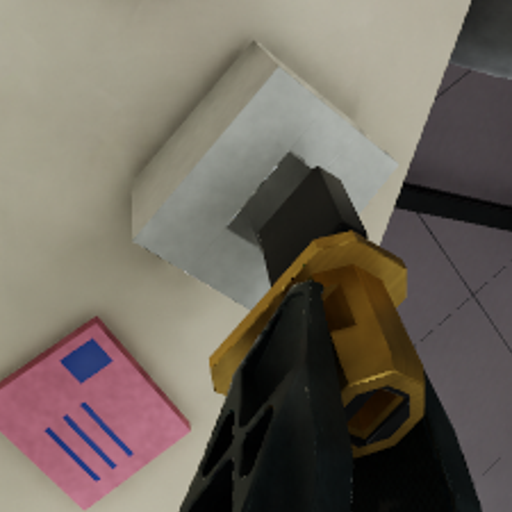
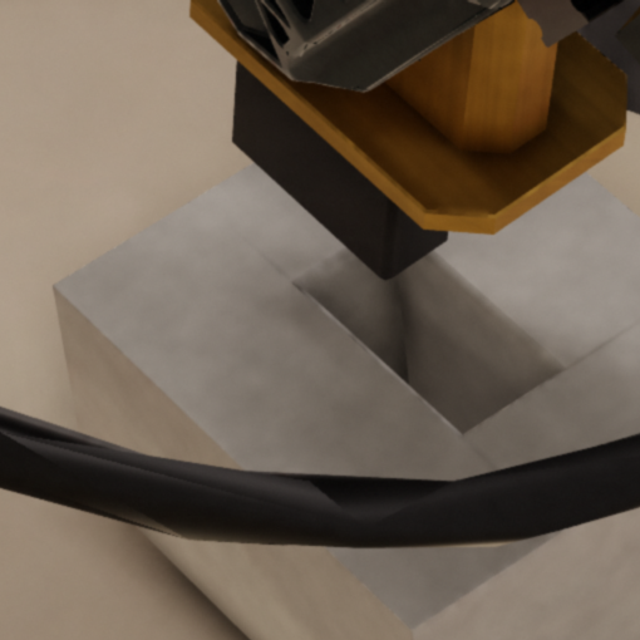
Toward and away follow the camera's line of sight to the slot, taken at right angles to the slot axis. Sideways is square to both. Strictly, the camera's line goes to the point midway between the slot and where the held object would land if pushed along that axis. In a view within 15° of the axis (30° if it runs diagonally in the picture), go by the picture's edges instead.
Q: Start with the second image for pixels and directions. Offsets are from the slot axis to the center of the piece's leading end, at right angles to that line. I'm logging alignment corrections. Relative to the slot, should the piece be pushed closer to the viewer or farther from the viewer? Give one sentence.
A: It should be pushed closer to the viewer.
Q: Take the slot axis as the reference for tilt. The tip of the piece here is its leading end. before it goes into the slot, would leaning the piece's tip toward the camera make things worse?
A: no
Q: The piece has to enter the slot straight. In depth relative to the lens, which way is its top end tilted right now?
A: Toward the lens
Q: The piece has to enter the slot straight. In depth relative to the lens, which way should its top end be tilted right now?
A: Away from the lens
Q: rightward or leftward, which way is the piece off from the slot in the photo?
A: leftward
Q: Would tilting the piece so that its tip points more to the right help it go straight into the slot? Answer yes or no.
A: yes
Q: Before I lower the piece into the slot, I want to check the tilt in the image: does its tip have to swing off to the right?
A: Yes
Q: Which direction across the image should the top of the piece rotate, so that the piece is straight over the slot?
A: Left
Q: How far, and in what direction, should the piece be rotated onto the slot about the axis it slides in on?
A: 4 degrees clockwise
